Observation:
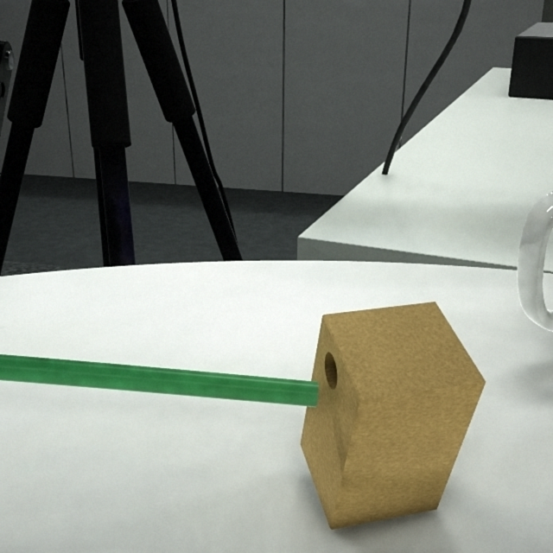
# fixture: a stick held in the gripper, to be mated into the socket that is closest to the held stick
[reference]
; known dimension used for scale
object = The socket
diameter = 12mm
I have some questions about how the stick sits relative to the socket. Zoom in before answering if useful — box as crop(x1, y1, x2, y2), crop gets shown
crop(230, 330, 350, 450)
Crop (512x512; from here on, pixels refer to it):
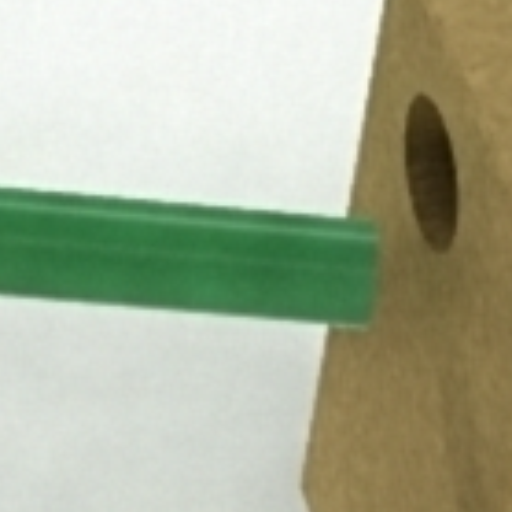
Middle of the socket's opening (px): [430, 173]
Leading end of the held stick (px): [370, 274]
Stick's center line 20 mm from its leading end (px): [101, 252]
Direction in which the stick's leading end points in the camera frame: [1.00, 0.09, 0.05]
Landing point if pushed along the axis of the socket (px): [429, 265]
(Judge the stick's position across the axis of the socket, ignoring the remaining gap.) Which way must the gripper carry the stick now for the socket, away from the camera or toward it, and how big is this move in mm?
Toward the camera, 3.6 mm.
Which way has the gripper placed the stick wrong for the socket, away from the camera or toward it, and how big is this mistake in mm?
Away from the camera, 3.6 mm.
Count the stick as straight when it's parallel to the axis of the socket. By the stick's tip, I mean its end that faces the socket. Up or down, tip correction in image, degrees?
Up 12°
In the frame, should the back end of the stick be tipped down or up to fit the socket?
down
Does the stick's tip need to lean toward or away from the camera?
It needs to lean away from the camera.
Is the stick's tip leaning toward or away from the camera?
It's leaning toward the camera.
